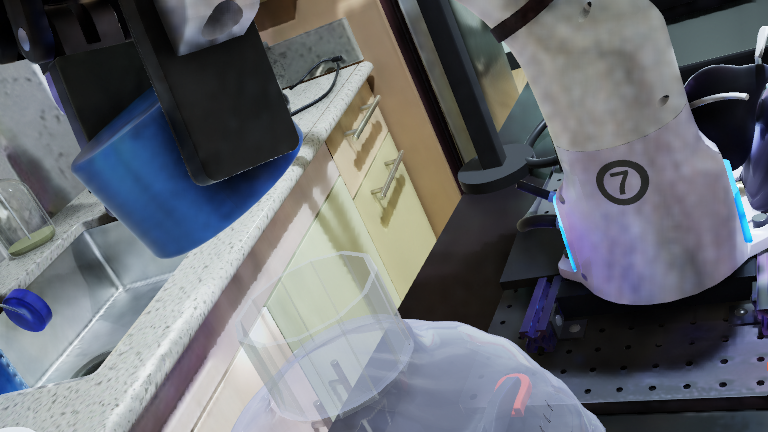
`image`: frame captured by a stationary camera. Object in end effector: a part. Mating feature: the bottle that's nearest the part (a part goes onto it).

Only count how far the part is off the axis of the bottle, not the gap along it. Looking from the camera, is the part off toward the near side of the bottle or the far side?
Far side

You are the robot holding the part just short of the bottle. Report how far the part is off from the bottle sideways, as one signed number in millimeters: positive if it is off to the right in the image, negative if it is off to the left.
-3.5 mm

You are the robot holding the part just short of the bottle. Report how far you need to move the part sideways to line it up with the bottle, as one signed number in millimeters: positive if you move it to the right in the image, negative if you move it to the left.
+3.5 mm

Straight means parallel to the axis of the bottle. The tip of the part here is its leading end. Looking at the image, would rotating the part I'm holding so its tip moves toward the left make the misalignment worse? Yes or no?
No

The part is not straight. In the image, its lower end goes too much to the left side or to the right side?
right
